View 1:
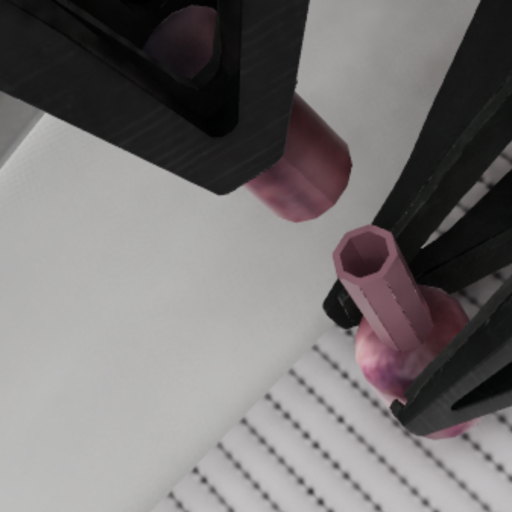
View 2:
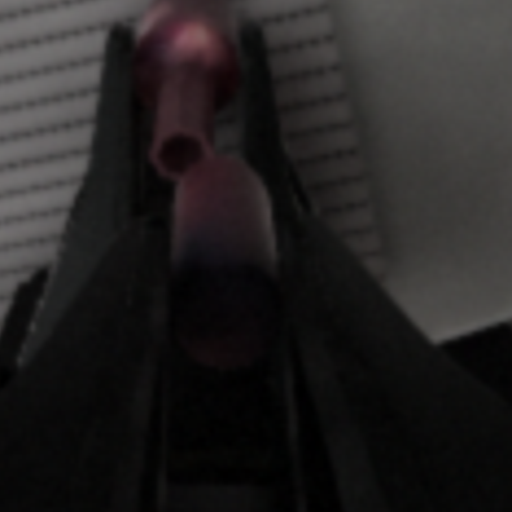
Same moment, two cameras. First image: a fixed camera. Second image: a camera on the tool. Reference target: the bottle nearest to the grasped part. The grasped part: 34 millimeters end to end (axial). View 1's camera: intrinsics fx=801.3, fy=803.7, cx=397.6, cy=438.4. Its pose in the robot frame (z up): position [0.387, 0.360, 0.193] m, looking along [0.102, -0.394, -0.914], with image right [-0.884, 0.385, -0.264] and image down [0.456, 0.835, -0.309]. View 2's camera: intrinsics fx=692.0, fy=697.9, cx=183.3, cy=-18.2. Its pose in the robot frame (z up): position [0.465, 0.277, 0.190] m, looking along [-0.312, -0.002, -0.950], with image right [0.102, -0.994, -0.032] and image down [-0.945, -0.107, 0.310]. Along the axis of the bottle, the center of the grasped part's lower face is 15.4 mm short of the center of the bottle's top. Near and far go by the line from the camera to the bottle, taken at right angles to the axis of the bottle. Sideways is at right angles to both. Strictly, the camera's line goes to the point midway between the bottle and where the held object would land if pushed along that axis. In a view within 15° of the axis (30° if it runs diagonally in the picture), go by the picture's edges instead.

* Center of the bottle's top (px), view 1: [364, 254]
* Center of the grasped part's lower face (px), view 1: [311, 179]
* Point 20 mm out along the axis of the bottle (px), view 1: [325, 187]
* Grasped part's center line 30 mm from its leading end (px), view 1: [194, 69]
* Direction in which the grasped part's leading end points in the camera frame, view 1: [0.42, 0.20, 0.89]
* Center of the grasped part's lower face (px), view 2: [221, 199]
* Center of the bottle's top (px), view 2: [182, 155]
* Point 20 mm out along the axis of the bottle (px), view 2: [178, 221]
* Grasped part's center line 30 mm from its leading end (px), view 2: [225, 301]
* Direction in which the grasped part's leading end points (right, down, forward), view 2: [0.03, -0.12, 0.99]
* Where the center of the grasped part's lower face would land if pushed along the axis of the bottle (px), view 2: [219, 150]
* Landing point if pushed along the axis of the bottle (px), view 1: [341, 230]
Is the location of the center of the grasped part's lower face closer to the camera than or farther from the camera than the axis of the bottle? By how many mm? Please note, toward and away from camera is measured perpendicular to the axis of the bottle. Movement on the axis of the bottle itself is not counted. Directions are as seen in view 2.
Closer, 1.1 mm
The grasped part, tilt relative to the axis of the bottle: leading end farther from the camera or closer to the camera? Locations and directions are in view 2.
Farther
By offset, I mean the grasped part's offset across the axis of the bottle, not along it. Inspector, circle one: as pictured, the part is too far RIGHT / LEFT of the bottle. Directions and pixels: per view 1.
Left
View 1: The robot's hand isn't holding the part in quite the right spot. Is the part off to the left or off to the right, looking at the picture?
It's off to the left.
